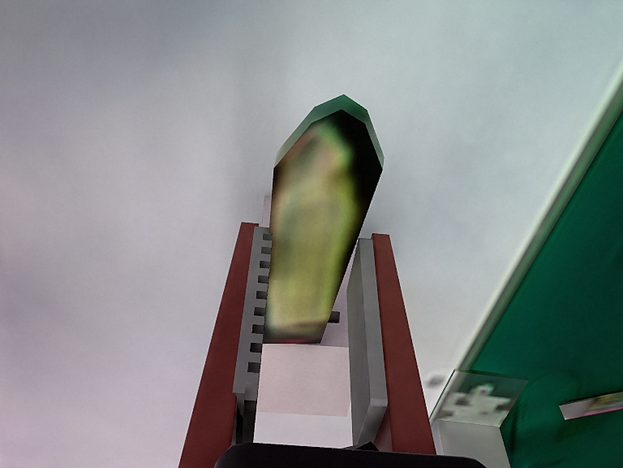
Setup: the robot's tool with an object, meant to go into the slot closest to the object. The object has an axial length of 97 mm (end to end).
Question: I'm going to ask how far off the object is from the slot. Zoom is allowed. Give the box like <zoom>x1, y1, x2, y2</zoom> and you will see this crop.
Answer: <zoom>140, 98, 510, 468</zoom>
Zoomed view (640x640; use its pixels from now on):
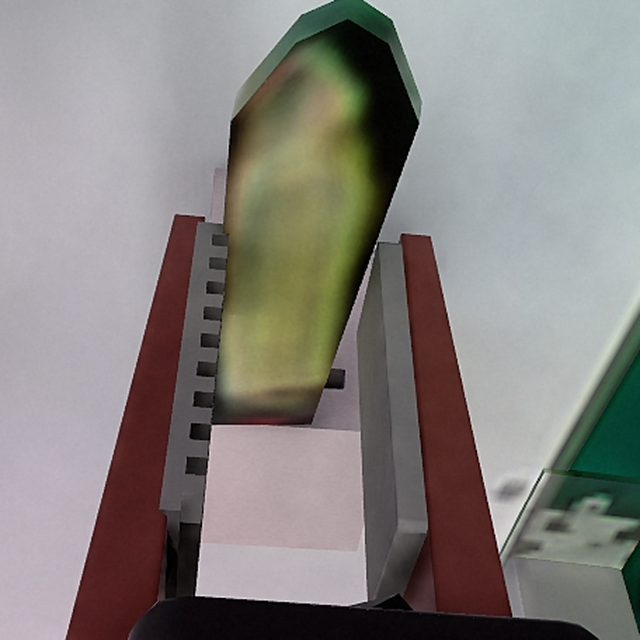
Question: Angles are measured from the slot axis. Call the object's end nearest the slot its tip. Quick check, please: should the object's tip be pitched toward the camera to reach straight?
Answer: Yes
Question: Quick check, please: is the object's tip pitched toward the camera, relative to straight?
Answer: No
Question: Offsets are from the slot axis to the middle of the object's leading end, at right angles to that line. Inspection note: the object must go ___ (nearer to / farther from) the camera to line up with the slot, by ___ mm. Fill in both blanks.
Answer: Farther from, 11 mm
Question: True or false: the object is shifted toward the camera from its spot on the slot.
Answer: True
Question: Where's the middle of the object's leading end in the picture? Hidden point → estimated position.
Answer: (262, 416)
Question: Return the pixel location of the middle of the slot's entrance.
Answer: (292, 378)
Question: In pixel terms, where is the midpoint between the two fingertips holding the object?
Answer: (295, 281)
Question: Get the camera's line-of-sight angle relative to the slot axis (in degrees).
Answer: 42.4°
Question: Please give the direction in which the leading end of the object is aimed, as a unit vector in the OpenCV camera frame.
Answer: [-0.10, 0.55, 0.83]
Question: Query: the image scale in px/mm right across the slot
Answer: 5.4
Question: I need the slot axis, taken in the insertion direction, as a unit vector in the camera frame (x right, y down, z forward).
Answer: [-0.12, 0.77, 0.63]
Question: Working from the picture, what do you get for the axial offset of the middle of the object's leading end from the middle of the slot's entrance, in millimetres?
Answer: 1 mm
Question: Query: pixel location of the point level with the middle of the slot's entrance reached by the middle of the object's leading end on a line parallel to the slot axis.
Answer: (261, 421)
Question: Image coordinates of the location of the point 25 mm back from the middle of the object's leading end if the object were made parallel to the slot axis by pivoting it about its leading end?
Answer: (276, 314)
